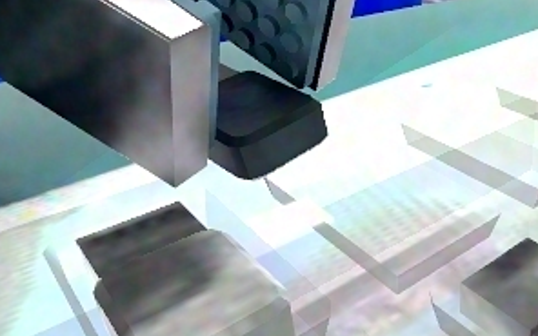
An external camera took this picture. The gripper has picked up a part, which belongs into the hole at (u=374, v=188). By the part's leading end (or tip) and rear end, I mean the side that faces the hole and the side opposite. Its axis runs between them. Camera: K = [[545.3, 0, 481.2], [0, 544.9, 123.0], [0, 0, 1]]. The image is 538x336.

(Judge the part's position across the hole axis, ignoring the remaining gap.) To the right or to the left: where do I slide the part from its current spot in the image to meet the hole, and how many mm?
To the right, 18.4 mm
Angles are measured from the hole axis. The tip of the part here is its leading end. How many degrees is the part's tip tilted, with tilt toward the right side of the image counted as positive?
7°
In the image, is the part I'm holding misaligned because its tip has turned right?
Yes
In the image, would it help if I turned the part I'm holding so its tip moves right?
No
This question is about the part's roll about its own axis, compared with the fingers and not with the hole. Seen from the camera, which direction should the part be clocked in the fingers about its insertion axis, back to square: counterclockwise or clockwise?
counterclockwise
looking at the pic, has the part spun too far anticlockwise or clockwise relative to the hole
anticlockwise
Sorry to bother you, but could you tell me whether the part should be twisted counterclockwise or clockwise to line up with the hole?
Clockwise
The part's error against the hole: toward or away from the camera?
Away
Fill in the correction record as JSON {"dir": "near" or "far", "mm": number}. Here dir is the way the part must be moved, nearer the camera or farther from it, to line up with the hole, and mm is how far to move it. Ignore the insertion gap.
{"dir": "near", "mm": 13.3}
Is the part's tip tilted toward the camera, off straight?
No.
